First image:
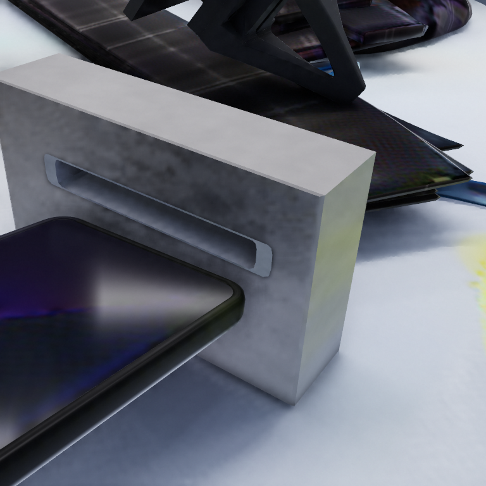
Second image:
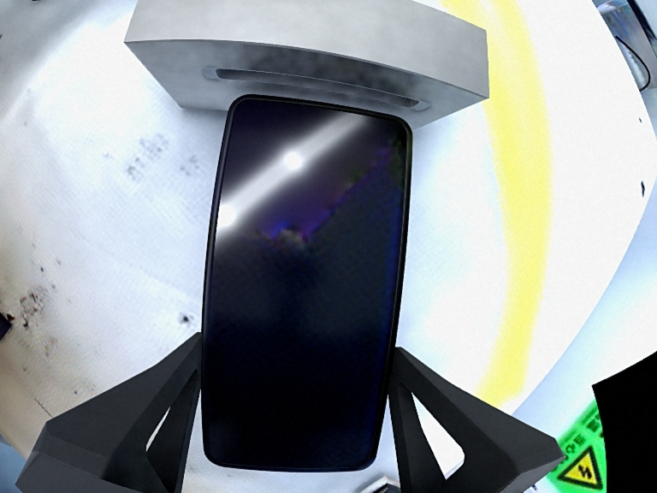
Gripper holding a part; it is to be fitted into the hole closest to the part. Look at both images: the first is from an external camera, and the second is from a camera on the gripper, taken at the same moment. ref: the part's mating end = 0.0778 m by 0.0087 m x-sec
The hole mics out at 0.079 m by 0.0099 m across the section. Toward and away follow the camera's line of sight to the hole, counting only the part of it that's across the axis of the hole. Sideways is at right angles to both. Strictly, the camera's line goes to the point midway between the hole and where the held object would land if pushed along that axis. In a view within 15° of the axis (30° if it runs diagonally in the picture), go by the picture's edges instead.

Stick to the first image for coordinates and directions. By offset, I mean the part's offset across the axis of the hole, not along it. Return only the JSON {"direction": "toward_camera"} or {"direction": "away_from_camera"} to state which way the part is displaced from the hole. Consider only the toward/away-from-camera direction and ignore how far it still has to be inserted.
{"direction": "away_from_camera"}
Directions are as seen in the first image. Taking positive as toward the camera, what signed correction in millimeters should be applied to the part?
+6.5 mm
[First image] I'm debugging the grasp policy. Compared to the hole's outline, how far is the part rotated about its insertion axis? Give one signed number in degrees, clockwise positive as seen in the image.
-3°
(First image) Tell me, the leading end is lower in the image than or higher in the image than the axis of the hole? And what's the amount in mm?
Lower, 12.9 mm
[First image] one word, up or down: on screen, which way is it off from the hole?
down
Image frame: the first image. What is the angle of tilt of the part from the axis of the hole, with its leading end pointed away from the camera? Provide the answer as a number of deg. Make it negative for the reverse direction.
+5
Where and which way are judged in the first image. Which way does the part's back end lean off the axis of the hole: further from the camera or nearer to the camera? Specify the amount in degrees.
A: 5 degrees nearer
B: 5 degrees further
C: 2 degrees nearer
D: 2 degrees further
A
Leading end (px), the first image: (152, 257)
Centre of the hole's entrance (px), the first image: (147, 210)
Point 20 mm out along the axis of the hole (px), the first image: (100, 239)
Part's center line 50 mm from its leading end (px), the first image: (19, 323)
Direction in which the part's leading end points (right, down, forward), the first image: [0.56, -0.31, 0.77]
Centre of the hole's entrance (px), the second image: (320, 84)
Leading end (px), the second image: (324, 105)
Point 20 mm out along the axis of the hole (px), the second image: (314, 134)
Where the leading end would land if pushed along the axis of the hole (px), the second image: (325, 97)
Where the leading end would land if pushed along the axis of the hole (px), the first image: (159, 252)
